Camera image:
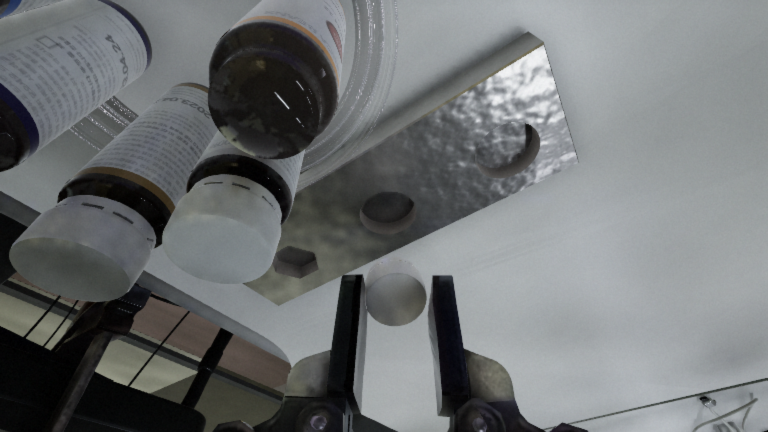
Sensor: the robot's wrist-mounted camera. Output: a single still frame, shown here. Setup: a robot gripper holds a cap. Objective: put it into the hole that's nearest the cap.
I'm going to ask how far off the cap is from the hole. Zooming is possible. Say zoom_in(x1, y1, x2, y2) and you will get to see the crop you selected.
zoom_in(250, 100, 460, 310)
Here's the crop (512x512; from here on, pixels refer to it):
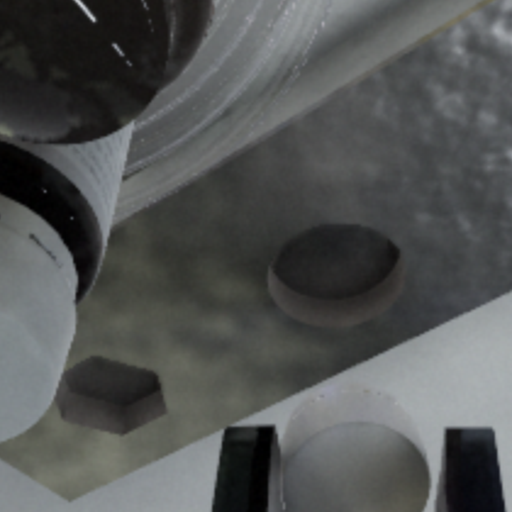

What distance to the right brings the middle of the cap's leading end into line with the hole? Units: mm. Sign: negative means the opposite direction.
1

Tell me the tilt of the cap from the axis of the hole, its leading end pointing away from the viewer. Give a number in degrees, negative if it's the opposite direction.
24

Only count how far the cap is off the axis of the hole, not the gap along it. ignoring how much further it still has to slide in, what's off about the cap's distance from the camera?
it's too far

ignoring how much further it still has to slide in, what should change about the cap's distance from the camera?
make it closer
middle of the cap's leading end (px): [349, 442]
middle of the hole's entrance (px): [336, 278]
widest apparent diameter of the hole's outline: 139 px
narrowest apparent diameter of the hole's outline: 104 px
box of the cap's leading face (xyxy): [283, 381, 415, 499]
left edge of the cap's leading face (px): [283, 449]
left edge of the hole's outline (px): [267, 285]
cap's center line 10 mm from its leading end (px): [354, 475]
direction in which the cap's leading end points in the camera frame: [-0.04, -0.30, 0.95]
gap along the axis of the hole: 36 mm
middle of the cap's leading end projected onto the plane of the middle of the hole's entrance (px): [334, 287]
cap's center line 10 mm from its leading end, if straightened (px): [354, 497]
